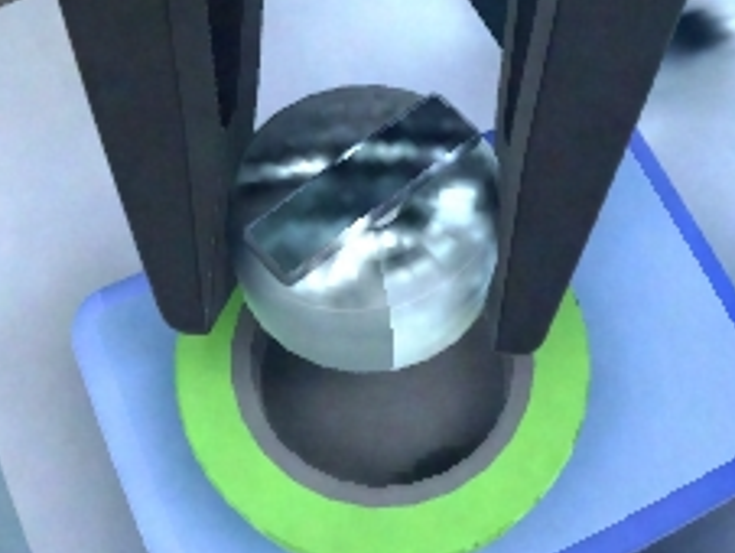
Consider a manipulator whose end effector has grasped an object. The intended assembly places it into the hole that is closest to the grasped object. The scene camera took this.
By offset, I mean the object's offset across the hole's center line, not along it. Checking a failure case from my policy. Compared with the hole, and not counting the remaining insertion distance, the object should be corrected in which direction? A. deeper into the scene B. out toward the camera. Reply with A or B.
B
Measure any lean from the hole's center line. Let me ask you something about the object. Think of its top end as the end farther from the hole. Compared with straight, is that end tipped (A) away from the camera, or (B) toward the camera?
A
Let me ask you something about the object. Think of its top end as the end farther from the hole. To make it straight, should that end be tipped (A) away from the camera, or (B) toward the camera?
B
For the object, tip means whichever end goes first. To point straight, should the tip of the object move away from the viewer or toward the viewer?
away
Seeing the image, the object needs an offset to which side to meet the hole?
The right
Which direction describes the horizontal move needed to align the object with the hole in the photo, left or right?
Right
